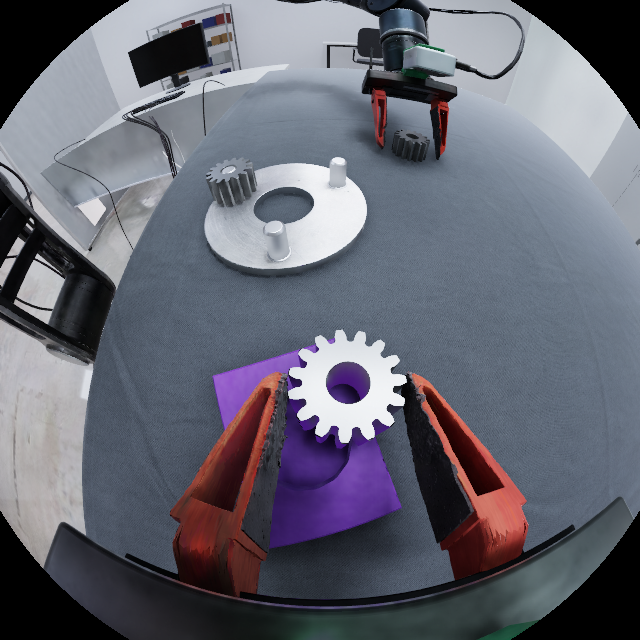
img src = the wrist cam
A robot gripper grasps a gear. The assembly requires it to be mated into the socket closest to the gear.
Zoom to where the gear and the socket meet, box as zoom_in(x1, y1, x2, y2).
zoom_in(170, 300, 440, 570)
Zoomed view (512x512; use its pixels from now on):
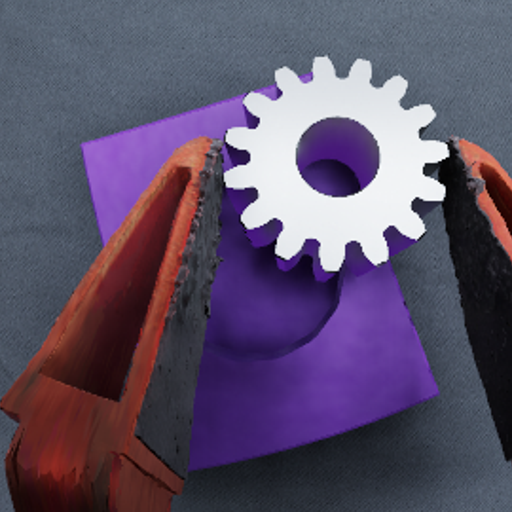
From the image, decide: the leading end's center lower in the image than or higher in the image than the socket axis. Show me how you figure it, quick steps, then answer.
Leading end at [327, 190], socket at [247, 269]
Gap along the axis ≈ 5.9 mm
Pushed straight in, it lands at [325, 193]
Its miss has a component of 76.9 px toward the top of the picture
Scale that way ≈ 4.12 px/mm
Offset = 76.9 / 4.12 = 18.7 mm
Answer: Higher
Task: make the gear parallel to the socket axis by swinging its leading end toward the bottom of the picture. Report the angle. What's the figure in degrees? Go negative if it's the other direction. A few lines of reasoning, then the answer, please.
Leading end at [327, 190]
20 mm back along its center line: [335, 164]
If it were straight, that would be at [335, 176]
The difference has a component of 12.1 px toward the top of the picture
At about 5.13 px/mm, that's 12.1 / 5.13 = 2.4 mm
Its tail end leans asin(2.4 / 20) = 7° that way, so its leading end points toward the bottom of the picture
Answer: -7
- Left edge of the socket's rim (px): [152, 264]
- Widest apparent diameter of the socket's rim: 192 px
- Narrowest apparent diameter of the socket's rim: 184 px
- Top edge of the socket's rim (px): [248, 175]
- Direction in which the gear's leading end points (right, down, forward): [0.01, 0.53, 0.85]
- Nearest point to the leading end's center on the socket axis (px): [244, 270]
